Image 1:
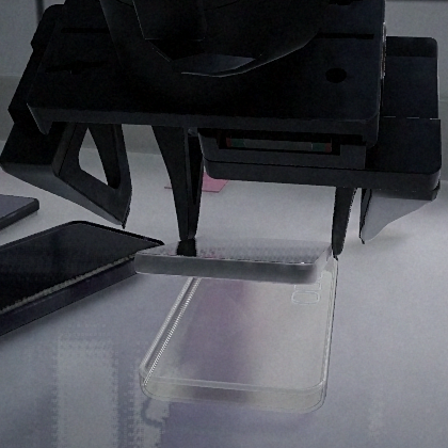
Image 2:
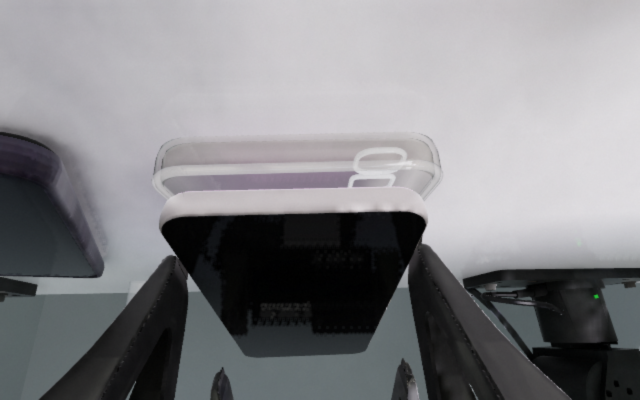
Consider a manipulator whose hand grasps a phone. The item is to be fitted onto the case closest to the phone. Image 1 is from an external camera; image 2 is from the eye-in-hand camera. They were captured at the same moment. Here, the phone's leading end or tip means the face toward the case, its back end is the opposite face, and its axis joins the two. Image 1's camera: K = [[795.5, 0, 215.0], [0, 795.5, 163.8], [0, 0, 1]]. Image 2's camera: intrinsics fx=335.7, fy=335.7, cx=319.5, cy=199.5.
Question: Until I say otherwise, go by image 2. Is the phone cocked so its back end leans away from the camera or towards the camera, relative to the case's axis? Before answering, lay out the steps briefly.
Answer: If it were straight, the phone would be seen about 85° from end-on
It's seen about 68° from end-on
Its back end leans 85 - 68 = 17° towards the camera, so its leading end points away from the camera
Answer: towards

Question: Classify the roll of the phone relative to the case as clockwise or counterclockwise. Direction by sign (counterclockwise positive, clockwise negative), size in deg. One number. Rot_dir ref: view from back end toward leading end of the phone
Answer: -1

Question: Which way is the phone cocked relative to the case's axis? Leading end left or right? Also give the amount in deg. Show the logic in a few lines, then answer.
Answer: Leading end at (302, 293)
10 mm back along its center line: (302, 317)
If it were straight, that would be at (302, 318)
The difference has a component of 0.2 px left
At about 2.41 px/mm, that's 0.2 / 2.41 = 0.1 mm
Its back end leans asin(0.1 / 10) = 1° that way, so its leading end points right
Answer: right, 1°

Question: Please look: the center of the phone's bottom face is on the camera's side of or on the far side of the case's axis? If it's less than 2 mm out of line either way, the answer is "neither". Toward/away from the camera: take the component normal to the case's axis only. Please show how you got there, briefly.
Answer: Image 2: leading end at (302, 293), case at (305, 244)
Image 1: leading end at (248, 265), case at (253, 303)
Let g be the gap along the axis, d the offset away from image 2's camera, and s the offset to the right in image 2
s ≈ -1.9 mm
In image 2 it looks 20.7 mm out along the axis: 0.97 g + 0.23 d = 20.7
In image 1 it looks 17.1 mm out along the axis: 0.91 g - 0.41 d - 0.07 s = 17.1
Solving: g = 20.4 mm, d = 3.9 mm
Answer: far side
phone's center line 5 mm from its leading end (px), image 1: (248, 254)
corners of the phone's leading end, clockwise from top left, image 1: (129, 276), (205, 250), (331, 258), (313, 288)
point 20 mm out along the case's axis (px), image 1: (253, 263)
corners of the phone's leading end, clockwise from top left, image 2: (157, 188), (427, 182), (363, 337), (247, 342)
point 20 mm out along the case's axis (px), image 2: (306, 291)
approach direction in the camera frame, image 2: [-0.04, -0.93, 0.36]
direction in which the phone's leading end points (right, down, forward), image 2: [-0.04, -0.79, 0.61]
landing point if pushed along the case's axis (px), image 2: (301, 246)
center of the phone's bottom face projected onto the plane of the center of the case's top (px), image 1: (247, 306)

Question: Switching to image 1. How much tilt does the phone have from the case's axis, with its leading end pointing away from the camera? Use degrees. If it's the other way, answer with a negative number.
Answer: -16

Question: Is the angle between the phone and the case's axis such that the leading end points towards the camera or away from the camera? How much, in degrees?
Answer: towards, 16°

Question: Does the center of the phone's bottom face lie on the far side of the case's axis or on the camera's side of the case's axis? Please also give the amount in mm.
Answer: camera's side, 3.6 mm
